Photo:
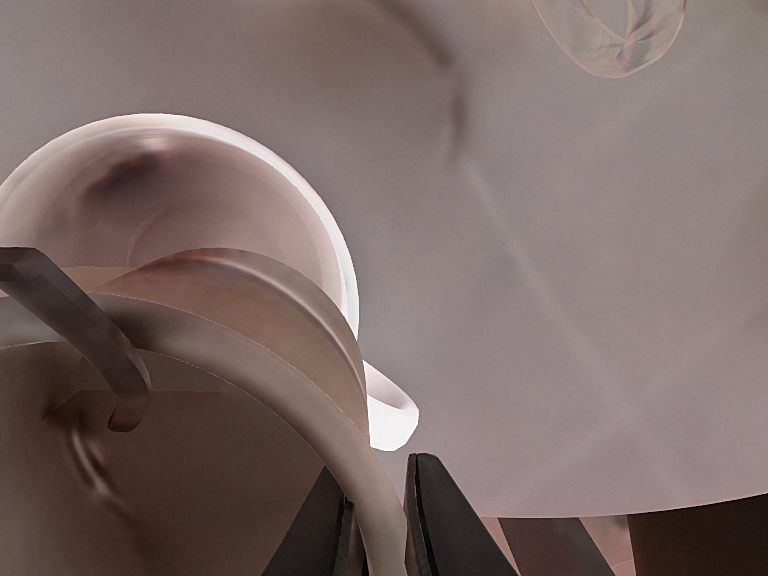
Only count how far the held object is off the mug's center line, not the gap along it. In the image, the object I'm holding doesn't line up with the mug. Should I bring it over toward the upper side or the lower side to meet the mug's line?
upper

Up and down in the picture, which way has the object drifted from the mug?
Down

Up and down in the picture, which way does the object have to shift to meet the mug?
Up

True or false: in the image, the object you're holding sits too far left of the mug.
False

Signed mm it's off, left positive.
-16.8 mm
